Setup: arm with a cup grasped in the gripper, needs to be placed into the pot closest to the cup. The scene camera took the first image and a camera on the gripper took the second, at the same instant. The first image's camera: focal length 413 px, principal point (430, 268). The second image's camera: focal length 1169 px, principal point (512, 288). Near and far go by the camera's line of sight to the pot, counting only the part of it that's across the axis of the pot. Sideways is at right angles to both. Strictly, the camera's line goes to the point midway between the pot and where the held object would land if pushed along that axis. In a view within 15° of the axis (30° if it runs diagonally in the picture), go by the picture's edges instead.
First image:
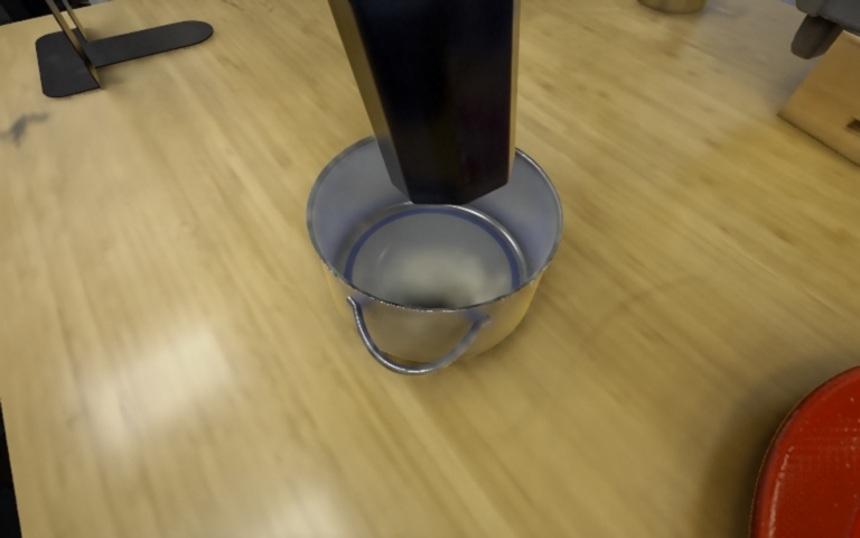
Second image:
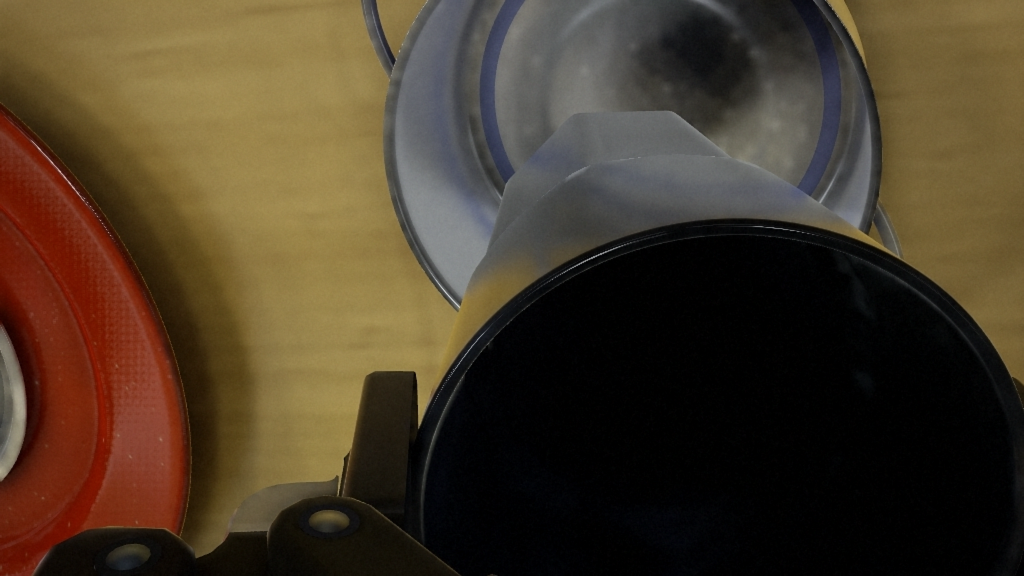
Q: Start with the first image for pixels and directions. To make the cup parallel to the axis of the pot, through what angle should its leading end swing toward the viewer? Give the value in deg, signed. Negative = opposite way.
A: -10
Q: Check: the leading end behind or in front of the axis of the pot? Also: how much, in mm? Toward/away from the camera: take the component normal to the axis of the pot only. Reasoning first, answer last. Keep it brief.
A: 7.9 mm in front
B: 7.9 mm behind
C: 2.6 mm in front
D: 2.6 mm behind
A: The first image: leading end at (453, 171), pot at (435, 201)
The second image: leading end at (621, 225), pot at (619, 166)
Let g be the gap along the axis, d the offset away from the first image's camera, and s the offset to the right in the first image
s ≈ 7.1 mm
In the first image it looks 13.4 mm out along the axis: 0.71 g + 0.7 d - 0.02 s = 13.4
In the second image it looks 7.0 mm across the axis (right is positive): 0.99 d - 0.11 s = 7.0
Solving: g = 11.3 mm, d = 7.9 mm
Answer: B
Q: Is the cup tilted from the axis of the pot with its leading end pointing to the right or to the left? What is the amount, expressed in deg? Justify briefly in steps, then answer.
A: Leading end at (453, 171)
50 mm back along its center line: (435, 51)
If it were straight, that would be at (462, 60)
The difference has a component of 28.1 px to the left
At about 2.8 px/mm, that's 28.1 / 2.8 = 10.0 mm
Its rear end leans asin(10.0 / 50) = 12° that way, so its leading end points to the right
Answer: 12° right
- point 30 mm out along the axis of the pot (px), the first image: (437, 147)
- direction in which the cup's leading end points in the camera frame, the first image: [0.17, 0.72, 0.68]
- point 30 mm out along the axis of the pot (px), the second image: (595, 209)
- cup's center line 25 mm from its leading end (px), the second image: (632, 259)
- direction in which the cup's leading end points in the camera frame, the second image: [0.00, -0.33, 0.94]
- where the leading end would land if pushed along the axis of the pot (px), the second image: (629, 208)
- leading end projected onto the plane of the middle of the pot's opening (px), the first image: (451, 190)
